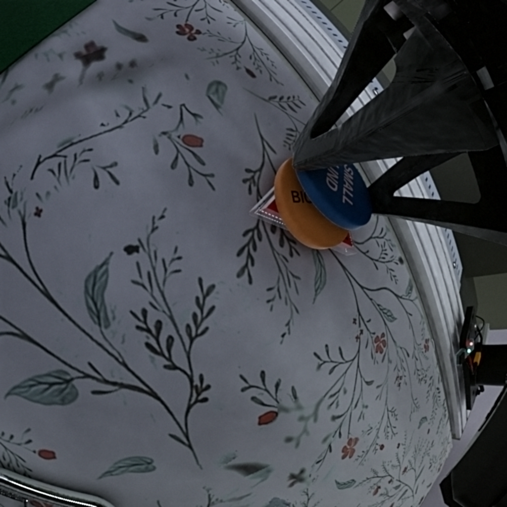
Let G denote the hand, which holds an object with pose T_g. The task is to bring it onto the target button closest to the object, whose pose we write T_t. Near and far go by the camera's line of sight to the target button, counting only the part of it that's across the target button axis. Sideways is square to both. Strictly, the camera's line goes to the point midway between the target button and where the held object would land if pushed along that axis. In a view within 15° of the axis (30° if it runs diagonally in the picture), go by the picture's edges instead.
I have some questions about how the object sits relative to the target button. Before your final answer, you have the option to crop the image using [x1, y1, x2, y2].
[230, 110, 410, 290]
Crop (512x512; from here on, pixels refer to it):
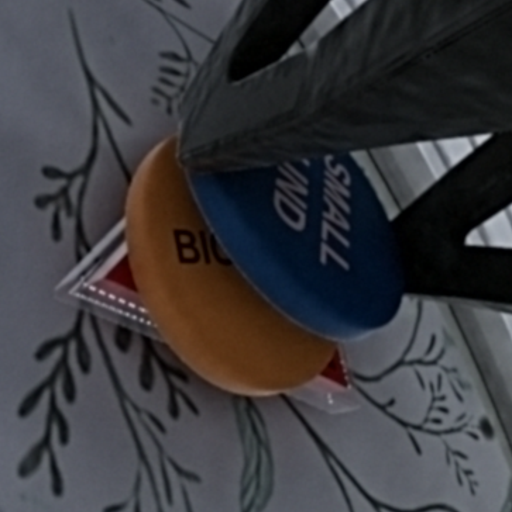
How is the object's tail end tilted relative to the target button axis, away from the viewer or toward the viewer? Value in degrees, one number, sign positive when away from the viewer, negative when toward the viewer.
8.2
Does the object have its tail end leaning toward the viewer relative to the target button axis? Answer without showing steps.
no
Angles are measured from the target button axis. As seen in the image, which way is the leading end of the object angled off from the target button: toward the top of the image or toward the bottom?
bottom
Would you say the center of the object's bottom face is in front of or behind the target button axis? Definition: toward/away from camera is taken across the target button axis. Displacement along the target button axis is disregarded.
behind
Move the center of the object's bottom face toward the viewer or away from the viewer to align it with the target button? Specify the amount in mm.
toward, 3.5 mm
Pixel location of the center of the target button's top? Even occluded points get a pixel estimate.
(259, 250)
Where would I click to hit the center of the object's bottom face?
(290, 209)
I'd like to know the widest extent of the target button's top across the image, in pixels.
282 px
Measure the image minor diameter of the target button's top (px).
184 px
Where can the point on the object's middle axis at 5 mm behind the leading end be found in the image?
(312, 194)
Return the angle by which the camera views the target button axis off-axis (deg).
50.0°
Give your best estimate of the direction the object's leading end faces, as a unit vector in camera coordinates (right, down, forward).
[-0.53, 0.34, 0.78]
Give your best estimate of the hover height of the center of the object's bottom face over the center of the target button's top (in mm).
7.2 mm
